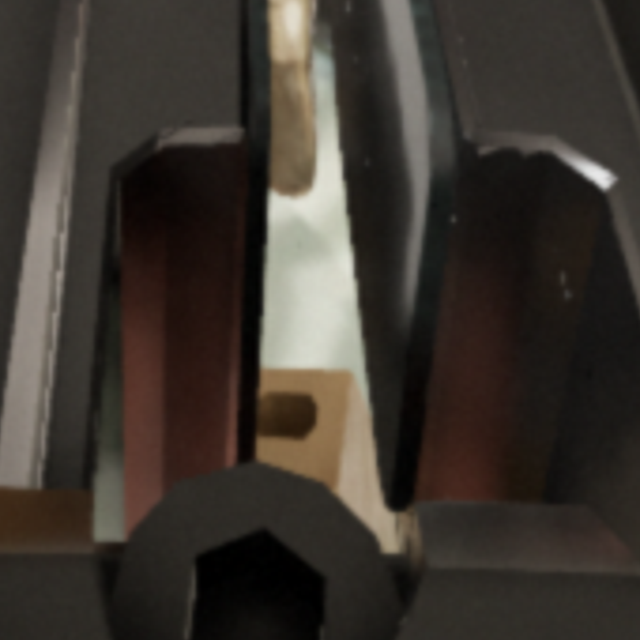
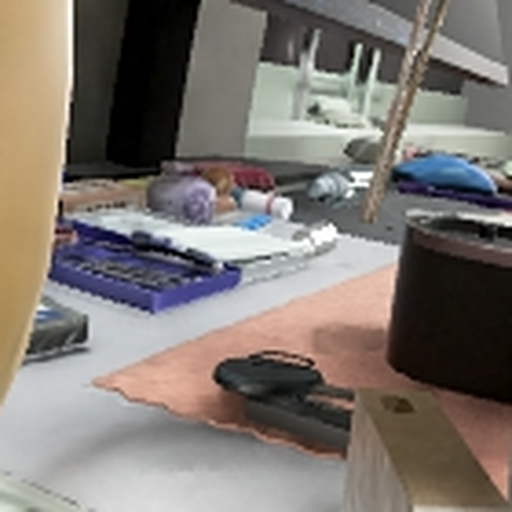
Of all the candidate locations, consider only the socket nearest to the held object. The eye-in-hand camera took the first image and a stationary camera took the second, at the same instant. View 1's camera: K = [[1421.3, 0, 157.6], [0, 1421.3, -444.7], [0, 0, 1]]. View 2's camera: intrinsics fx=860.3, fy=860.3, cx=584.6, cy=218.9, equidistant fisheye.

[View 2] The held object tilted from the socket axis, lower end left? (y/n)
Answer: yes
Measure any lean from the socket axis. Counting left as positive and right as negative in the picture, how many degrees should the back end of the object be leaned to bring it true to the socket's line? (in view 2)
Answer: 6.5°
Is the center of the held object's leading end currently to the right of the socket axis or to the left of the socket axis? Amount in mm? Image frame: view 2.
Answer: left, 9.4 mm
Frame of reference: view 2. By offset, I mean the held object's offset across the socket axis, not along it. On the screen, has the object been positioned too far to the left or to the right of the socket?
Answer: It has been positioned too far to the left.
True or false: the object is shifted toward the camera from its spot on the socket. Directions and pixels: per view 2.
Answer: False
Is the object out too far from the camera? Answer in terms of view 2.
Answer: Yes
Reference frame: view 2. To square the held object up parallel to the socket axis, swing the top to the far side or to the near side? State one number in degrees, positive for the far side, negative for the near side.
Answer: -19.1
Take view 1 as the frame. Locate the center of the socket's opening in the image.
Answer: (285,415)
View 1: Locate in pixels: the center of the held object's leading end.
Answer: (289,189)
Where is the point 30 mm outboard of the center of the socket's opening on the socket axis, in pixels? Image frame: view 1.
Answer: (209,246)
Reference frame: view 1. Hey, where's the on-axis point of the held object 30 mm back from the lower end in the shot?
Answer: (288,43)
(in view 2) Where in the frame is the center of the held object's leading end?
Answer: (365,223)
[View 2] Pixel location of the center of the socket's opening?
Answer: (396,404)
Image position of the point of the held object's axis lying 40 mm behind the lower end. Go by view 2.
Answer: (431,9)
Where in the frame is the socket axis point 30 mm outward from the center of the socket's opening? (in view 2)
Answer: (423,229)
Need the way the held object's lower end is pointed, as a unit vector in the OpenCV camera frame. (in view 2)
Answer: [-0.22, 0.95, -0.23]
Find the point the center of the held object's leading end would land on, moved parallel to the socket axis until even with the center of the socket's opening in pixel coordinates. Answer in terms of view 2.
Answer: (343,385)
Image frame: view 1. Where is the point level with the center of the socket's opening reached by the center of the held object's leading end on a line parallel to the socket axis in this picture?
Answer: (354,350)
